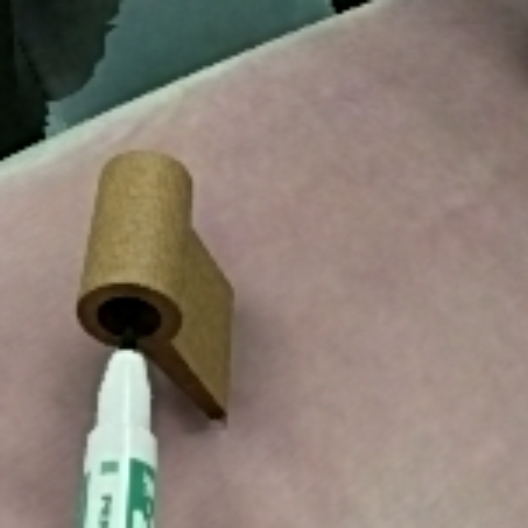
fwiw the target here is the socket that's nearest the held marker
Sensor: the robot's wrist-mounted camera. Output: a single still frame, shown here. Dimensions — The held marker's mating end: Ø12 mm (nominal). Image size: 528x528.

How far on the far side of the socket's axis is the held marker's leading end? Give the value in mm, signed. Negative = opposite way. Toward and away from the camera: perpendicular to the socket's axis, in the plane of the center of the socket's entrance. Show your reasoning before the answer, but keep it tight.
Leading end at (129, 329), socket at (129, 318)
Gap along the axis ≈ 2.3 mm
Pushed straight in, it lands at (130, 322)
Its miss has a component of 4.0 px to the far side
Scale that way ≈ 2.53 px/mm
Offset = 4.0 / 2.53 = 1.6 mm
Answer: 1.6

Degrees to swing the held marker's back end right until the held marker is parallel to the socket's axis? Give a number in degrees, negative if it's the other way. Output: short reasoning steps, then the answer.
Leading end at (129, 329)
30 mm back along its center line: (122, 436)
If it were straight, that would be at (114, 435)
The difference has a component of 7.5 px right
At about 4.47 px/mm, that's 7.5 / 4.47 = 1.7 mm
Its back end leans asin(1.7 / 30) = 3° that way, so its leading end points left
Answer: -3

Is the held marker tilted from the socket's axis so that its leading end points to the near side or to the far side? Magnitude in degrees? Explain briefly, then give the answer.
Leading end at (129, 329)
30 mm back along its center line: (122, 436)
If it were straight, that would be at (114, 435)
The difference has a component of 0.3 px to the far side
At about 2.27 px/mm, that's 0.3 / 2.27 = 0.1 mm
Its back end leans asin(0.1 / 30) = 0° that way
Answer: 0°

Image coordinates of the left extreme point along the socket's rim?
(96, 313)

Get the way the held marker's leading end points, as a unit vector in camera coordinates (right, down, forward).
[0.09, -0.81, 0.58]

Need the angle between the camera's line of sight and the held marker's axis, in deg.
53°

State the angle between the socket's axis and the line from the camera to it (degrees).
52°

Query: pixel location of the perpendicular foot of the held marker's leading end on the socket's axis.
(128, 325)

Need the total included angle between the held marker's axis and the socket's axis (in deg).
3°

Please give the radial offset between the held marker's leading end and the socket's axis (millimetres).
1.6 mm
